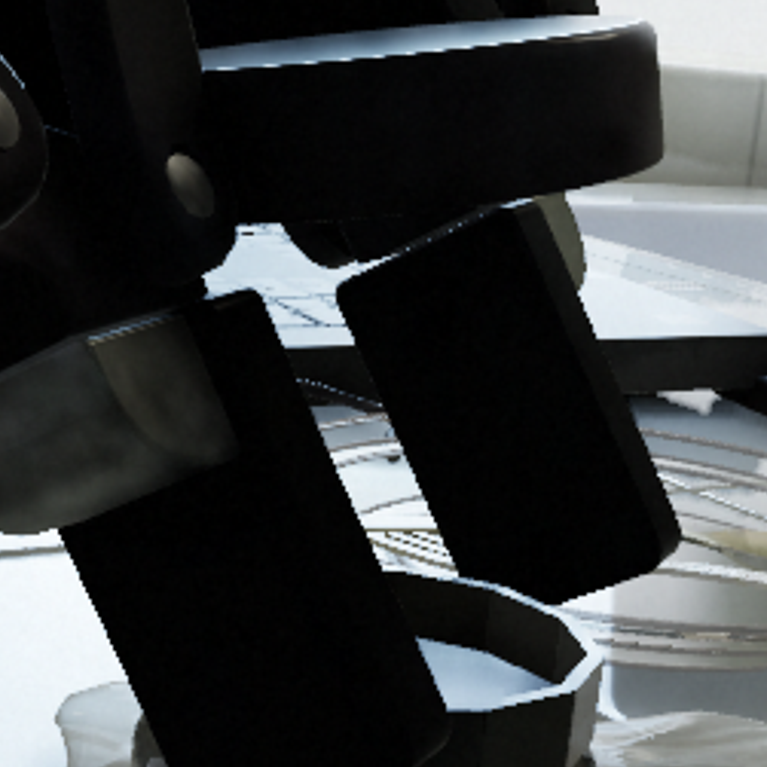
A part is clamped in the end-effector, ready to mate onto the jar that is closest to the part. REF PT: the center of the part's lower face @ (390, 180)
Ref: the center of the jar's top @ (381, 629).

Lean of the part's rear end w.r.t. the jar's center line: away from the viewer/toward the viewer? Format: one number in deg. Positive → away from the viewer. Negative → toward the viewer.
-0.6

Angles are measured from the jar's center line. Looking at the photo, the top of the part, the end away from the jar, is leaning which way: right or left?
left

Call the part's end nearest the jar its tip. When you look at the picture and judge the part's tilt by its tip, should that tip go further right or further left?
The tip should go further left.

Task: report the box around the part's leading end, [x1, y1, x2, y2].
[114, 143, 664, 226]

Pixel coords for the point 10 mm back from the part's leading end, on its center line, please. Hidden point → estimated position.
(377, 55)

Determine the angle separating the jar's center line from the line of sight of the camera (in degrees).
71.5°

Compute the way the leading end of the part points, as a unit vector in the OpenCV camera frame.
[0.09, 0.95, 0.28]

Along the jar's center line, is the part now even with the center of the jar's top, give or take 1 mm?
no

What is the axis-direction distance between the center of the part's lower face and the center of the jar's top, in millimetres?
38.2 mm

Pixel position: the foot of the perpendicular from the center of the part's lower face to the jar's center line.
(428, 185)

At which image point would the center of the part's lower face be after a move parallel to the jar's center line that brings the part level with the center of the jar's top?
(346, 624)
